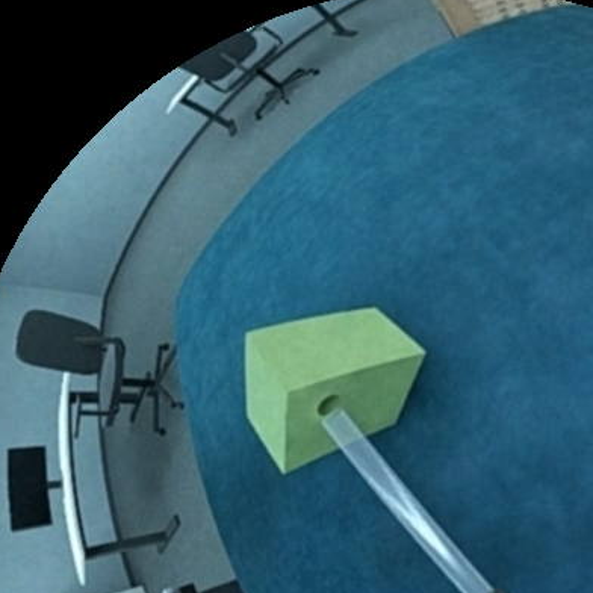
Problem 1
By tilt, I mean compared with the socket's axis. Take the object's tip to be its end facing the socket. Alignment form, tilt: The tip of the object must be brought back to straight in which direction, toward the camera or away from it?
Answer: The tip must be brought back 14° away from the camera.

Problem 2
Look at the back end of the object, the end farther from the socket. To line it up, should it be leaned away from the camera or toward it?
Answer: Toward it

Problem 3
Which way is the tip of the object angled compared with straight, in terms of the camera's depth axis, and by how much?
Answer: Toward the camera, 14°

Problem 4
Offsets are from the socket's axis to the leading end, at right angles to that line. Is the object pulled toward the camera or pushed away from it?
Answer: pushed

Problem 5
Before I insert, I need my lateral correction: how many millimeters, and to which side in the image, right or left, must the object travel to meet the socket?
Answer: 2.0 mm, right

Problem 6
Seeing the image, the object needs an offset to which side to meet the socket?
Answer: The right

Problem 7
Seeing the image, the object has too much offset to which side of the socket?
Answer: The left
